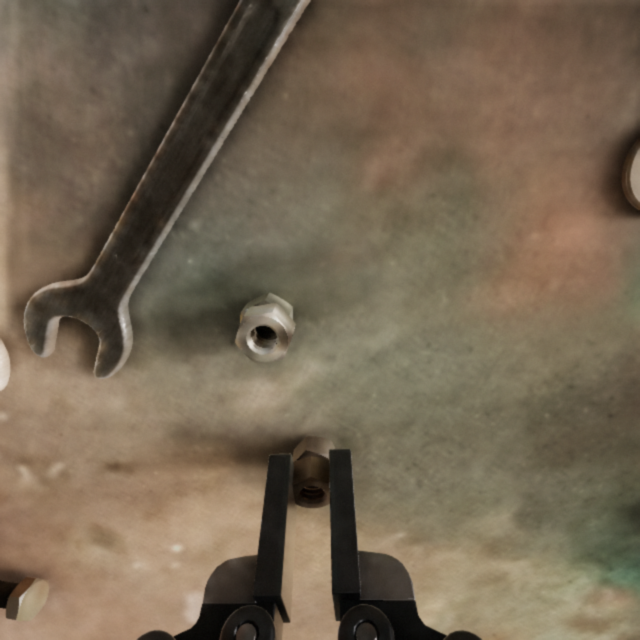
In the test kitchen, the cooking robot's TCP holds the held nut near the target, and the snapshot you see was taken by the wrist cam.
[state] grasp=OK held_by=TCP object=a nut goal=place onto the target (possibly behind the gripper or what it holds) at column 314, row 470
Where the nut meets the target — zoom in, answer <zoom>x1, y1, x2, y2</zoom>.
<zoom>250, 390, 360, 500</zoom>
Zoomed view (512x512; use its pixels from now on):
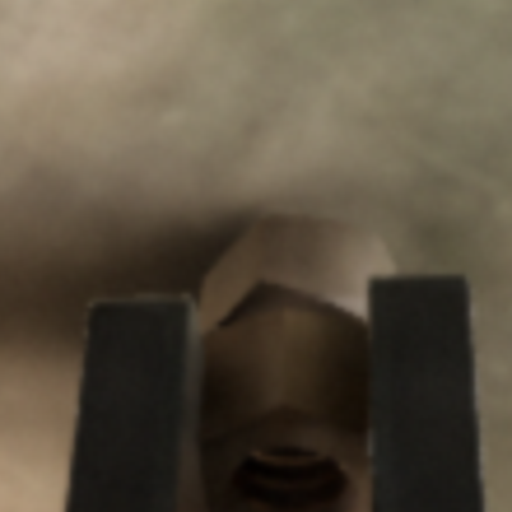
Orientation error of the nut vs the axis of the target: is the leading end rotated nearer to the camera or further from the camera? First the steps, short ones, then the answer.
If it were straight, the nut would be seen about 43° from end-on
It's seen about 54° from end-on
Its tail end leans 54 - 43 = 11° further from the camera, so its leading end points nearer to the camera
Answer: nearer
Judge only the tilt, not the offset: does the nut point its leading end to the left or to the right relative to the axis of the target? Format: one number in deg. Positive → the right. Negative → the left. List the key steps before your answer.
Leading end at (291, 375)
10 mm back along its center line: (289, 508)
If it were straight, that would be at (280, 487)
The difference has a component of 10.9 px to the right
At about 15.37 px/mm, that's 10.9 / 15.37 = 0.7 mm
Its tail end leans asin(0.7 / 10) = 4° that way, so its leading end points to the left
Answer: -4
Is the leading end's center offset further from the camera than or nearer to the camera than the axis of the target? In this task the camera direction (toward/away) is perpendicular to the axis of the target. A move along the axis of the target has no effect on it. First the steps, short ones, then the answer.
Leading end at (291, 375), target at (300, 374)
Gap along the axis ≈ 3.7 mm
Pushed straight on, it lands at (295, 337)
Its miss has a component of 36.0 px nearer to the camera
Scale that way ≈ 10.91 px/mm
Offset = 36.0 / 10.91 = 3.3 mm
Answer: nearer
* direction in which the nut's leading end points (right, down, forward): [0.00, -0.54, 0.84]
